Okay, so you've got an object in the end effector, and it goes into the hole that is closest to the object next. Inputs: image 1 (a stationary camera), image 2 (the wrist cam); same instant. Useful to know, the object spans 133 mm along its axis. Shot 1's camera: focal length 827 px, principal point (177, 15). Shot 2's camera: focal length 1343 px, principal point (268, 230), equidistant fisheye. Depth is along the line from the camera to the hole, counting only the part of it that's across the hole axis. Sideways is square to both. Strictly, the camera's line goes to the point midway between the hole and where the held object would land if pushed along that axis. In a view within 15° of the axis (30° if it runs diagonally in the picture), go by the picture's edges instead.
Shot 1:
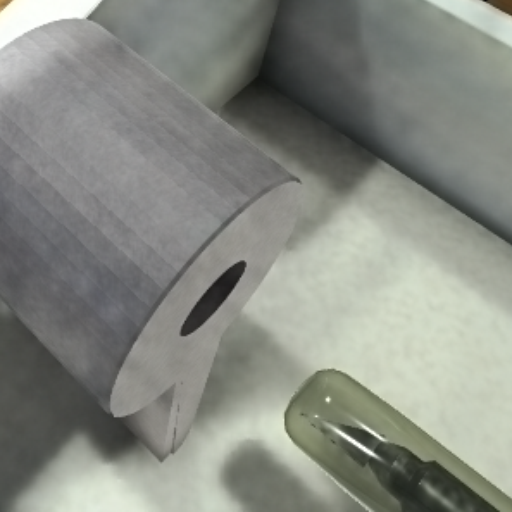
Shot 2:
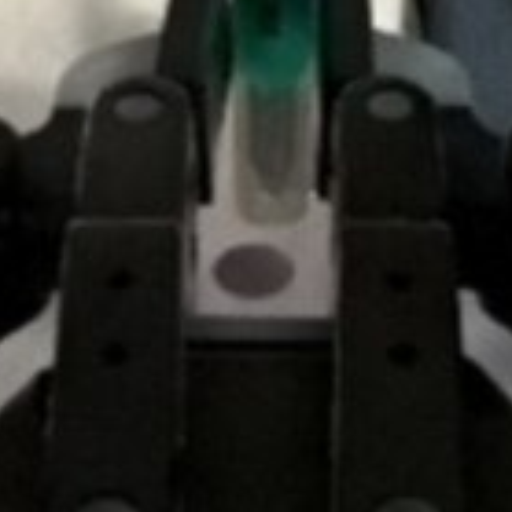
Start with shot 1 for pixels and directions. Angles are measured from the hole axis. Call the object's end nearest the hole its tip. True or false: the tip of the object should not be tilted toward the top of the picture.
False
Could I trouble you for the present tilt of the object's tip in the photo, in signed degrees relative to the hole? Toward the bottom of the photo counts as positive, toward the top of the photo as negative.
+3°
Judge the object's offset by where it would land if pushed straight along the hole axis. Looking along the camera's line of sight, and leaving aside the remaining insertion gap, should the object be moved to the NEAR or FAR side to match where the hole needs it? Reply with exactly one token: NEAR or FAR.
FAR
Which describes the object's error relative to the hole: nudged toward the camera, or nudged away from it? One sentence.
It's nudged toward the camera.
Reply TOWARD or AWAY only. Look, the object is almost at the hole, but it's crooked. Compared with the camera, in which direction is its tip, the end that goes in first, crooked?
AWAY
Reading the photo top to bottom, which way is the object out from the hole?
Toward the bottom
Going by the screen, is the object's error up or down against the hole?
The error is down on the screen.
